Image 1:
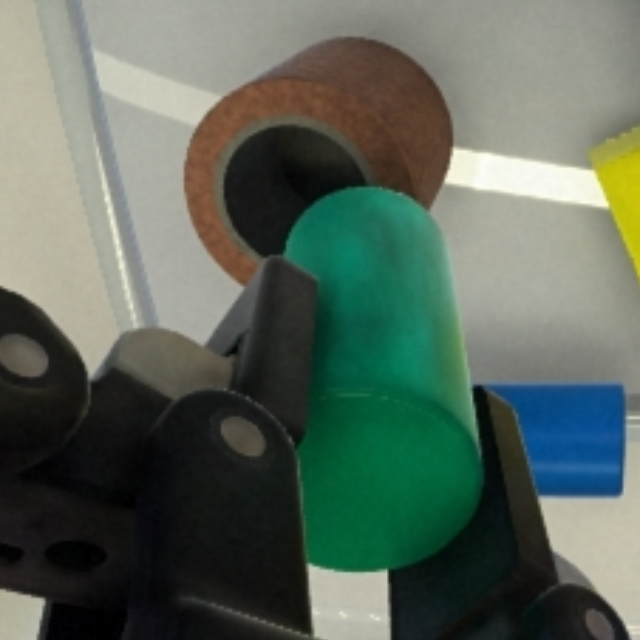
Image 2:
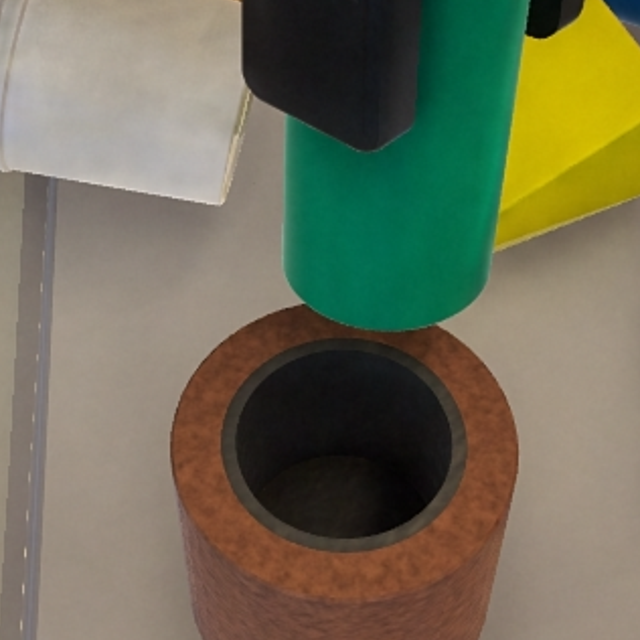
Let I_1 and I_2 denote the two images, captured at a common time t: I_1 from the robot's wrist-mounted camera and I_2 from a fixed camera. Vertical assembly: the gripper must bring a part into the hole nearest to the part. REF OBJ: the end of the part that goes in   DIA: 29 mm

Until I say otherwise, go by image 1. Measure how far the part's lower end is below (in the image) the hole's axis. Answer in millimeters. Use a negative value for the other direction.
3.6
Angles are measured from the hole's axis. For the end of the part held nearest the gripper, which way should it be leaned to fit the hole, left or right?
left
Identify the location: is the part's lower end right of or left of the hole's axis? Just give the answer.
Right
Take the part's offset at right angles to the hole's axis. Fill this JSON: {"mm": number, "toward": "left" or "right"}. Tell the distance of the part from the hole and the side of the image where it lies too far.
{"mm": 18.9, "toward": "right"}
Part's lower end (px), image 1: (367, 262)
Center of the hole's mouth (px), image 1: (294, 199)
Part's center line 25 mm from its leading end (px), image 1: (366, 333)
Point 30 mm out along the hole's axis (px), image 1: (236, 263)
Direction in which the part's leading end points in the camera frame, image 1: [0.01, -0.40, 0.91]
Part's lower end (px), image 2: (385, 265)
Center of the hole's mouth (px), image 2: (343, 440)
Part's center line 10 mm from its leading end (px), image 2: (389, 208)
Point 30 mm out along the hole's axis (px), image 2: (347, 320)
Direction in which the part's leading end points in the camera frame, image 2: [0.02, 0.75, 0.66]
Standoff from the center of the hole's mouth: 16.6 mm
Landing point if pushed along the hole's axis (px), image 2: (380, 332)
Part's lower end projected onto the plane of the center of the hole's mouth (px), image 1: (388, 226)
